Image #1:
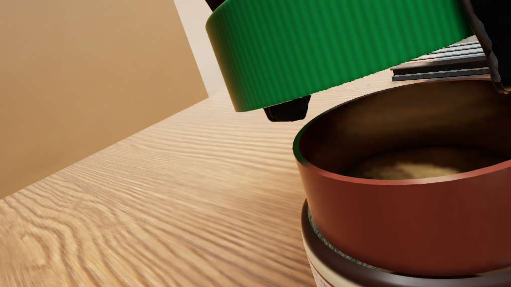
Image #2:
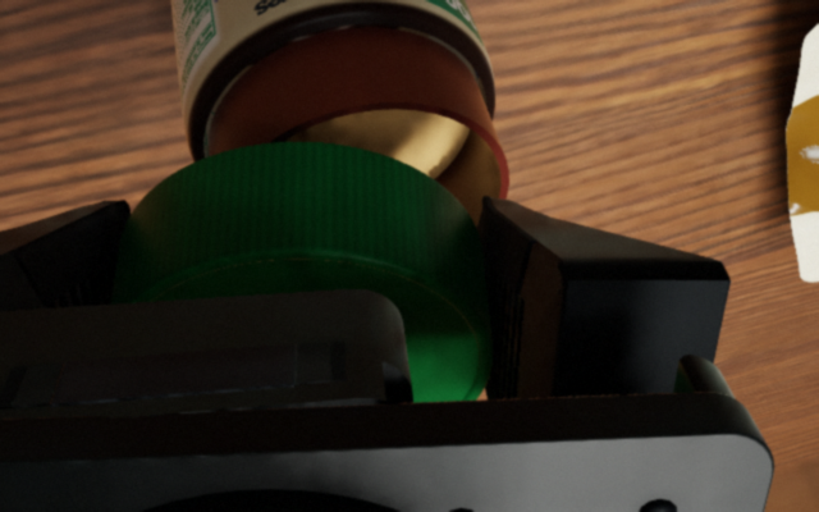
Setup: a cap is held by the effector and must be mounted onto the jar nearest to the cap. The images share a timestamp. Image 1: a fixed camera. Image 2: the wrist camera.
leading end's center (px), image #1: (353, 67)
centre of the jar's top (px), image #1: (410, 119)
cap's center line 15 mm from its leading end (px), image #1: (336, 11)
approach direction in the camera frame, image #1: [0.29, 0.89, 0.34]
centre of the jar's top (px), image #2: (367, 210)
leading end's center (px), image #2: (304, 271)
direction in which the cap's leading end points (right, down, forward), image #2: [-0.06, -0.77, 0.64]
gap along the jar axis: 0.014 m
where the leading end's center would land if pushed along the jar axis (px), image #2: (293, 217)
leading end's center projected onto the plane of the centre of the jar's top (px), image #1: (362, 113)

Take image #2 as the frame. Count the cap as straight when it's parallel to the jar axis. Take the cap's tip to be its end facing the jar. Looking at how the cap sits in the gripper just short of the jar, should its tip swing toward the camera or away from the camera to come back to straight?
Its tip should swing 4° toward the camera.

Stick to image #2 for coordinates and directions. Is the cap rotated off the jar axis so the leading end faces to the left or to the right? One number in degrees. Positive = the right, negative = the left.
9

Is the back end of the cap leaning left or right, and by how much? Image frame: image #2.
Left, 9°

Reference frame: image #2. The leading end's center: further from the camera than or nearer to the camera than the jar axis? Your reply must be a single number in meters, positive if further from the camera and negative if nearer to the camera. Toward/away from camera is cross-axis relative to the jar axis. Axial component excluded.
-0.003
